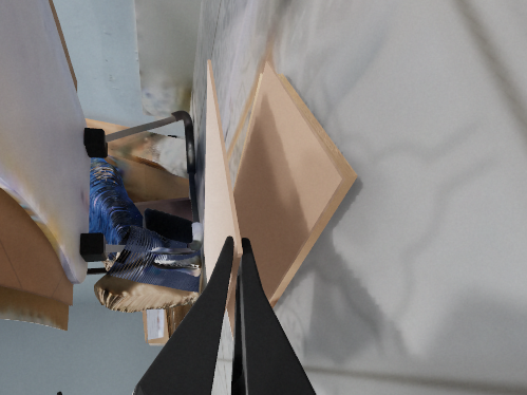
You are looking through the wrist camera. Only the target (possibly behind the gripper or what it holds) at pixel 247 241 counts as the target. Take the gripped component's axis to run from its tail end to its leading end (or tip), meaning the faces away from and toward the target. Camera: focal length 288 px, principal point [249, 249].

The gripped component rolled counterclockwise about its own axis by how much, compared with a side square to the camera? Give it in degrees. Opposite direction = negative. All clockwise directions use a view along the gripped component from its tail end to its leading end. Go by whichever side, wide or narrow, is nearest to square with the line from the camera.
25.8
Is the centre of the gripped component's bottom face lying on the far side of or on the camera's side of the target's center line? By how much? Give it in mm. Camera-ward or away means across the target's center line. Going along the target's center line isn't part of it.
Hard to tell from this view: probably between 7.0 mm to the camera's side and 7.0 mm to the far side. A closer look or another angle would help.
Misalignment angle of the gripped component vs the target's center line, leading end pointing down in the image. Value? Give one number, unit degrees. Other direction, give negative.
-1.3
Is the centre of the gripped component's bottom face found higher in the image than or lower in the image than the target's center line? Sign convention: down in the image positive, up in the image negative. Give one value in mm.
6.9
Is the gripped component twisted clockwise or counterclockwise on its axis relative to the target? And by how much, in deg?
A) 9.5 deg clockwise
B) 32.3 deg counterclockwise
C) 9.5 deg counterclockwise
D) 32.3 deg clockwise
A
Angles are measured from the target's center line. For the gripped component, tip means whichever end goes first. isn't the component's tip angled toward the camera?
yes
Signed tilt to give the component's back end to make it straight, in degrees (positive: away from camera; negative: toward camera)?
-6.5°
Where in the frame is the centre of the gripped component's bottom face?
[213, 250]
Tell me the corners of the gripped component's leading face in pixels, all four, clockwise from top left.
[211, 54], [242, 252], [215, 346], [205, 249]
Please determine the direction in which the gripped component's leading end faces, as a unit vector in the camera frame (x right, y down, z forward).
[0.98, -0.07, 0.20]
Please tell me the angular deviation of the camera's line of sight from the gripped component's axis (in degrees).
85.5 deg
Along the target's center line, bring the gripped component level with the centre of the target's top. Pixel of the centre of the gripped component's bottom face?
[247, 248]
